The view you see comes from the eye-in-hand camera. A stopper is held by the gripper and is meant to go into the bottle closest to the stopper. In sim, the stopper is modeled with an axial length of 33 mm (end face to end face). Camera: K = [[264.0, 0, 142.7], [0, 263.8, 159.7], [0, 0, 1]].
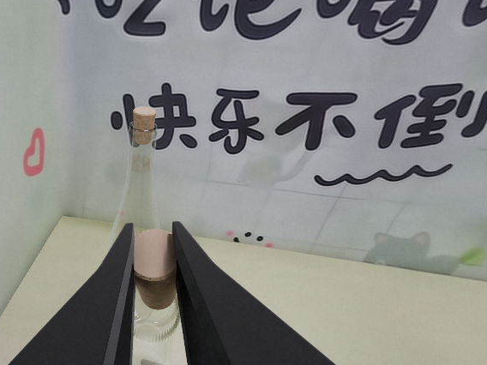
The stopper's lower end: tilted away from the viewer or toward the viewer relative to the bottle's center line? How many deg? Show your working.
Lower end at [158, 291]
30 mm back along its center line: [154, 256]
If it were straight, that would be at [164, 248]
The difference has a component of 8.7 px toward the viewer
At about 1.99 px/mm, that's 8.7 / 1.99 = 4.4 mm
Its tail end leans asin(4.4 / 30) = 8° that way, so its lower end points away from the viewer
Answer: away, 8 deg
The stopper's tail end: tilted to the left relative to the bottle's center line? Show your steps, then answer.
Lower end at [158, 291]
30 mm back along its center line: [154, 256]
If it were straight, that would be at [164, 248]
The difference has a component of 8.7 px to the left
At about 2.48 px/mm, that's 8.7 / 2.48 = 3.5 mm
Its tail end leans asin(3.5 / 30) = 7° that way, so its lower end points to the right
Answer: yes
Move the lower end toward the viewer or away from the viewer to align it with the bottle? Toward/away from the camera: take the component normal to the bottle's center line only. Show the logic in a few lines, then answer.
Lower end at [158, 291], bottle at [152, 296]
Gap along the axis ≈ 12.7 mm
Pushed straight in, it lands at [155, 306]
Its miss has a component of 9.4 px toward the viewer
Scale that way ≈ 1.92 px/mm
Offset = 9.4 / 1.92 = 4.9 mm
Answer: away
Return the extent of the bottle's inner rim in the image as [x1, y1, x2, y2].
[131, 277, 173, 318]
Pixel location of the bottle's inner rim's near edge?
[149, 318]
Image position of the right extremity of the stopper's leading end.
[176, 294]
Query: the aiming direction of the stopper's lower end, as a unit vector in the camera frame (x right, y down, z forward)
[0.08, 0.78, 0.62]
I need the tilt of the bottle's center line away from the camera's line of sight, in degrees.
32 deg
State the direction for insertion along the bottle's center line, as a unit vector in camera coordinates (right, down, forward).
[-0.06, 0.85, 0.52]
